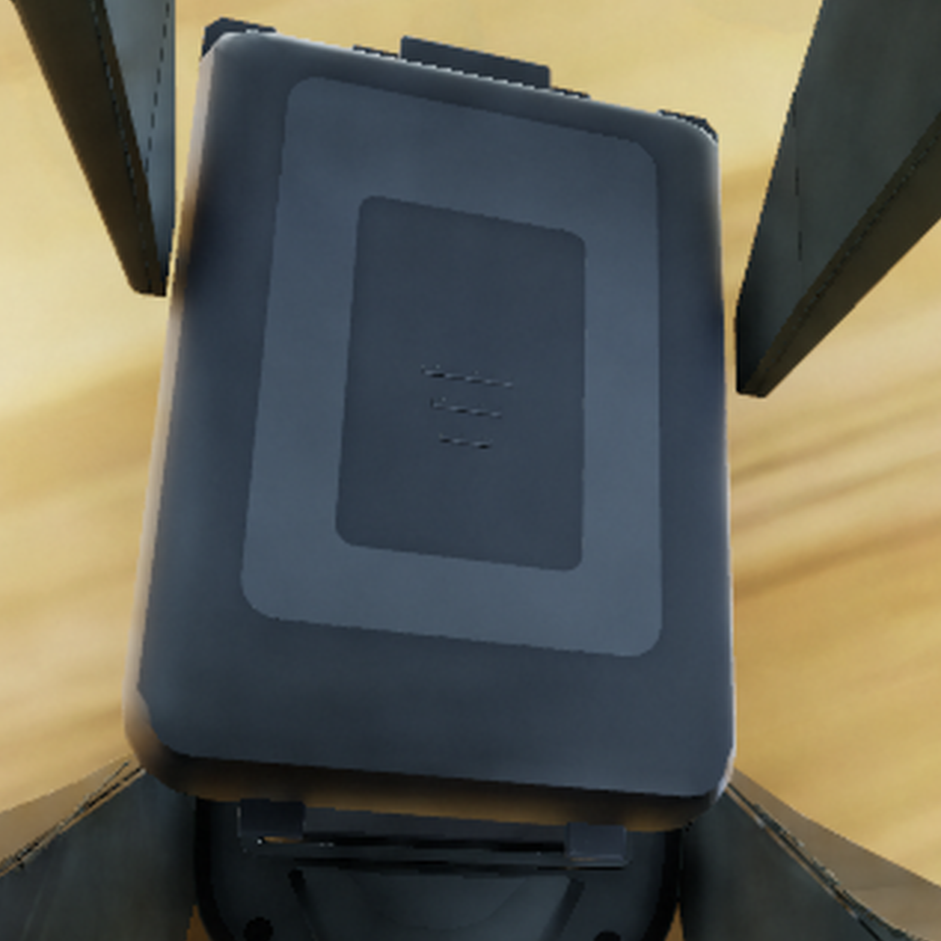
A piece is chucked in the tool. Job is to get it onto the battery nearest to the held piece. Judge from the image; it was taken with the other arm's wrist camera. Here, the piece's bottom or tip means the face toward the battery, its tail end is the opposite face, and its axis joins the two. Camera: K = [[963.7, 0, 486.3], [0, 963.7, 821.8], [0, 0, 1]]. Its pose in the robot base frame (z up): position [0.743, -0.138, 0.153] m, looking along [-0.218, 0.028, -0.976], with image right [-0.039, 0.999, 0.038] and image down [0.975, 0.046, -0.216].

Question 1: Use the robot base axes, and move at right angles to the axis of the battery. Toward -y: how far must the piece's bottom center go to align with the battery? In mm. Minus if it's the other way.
0
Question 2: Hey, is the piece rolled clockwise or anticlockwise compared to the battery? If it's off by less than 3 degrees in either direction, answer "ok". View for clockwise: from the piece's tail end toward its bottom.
ok
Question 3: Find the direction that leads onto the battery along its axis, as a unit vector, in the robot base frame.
[0.00, 0.00, -1.00]
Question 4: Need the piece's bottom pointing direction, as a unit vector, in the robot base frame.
[0.01, -0.15, -0.99]
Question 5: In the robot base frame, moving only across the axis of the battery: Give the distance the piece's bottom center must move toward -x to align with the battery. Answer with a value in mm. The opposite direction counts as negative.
0
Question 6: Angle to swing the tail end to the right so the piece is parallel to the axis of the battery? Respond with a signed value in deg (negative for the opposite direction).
-8
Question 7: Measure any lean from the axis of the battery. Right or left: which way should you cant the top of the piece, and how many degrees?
Left, 8 degrees
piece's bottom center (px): [454, 433]
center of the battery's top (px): [450, 596]
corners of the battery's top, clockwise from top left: [299, 366], [622, 386], [618, 851], [255, 834]
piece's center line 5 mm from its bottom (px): [462, 403]
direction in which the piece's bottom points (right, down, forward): [-0.18, 0.22, 0.96]
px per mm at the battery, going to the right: 6.9
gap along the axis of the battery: 39 mm
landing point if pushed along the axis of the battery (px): [453, 597]
